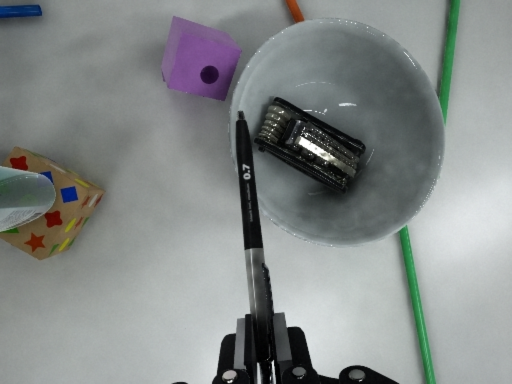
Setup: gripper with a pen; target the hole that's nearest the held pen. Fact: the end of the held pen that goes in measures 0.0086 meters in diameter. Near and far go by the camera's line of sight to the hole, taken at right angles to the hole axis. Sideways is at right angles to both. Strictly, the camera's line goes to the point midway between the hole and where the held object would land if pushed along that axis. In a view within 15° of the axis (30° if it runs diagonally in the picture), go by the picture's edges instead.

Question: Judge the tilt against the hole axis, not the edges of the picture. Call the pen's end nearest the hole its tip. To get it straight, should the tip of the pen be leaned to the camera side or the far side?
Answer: Lean it 24.8° to the far side.
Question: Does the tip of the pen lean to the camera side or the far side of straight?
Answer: It leans to the camera side, by 24.8°.
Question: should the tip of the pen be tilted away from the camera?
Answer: yes
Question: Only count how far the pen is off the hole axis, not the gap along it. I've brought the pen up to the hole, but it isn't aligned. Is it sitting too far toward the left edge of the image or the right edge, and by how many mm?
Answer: The right edge, 5 mm
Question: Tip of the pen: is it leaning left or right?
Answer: Right.
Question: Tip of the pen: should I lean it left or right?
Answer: Left.
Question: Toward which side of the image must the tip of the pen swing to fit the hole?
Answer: Left
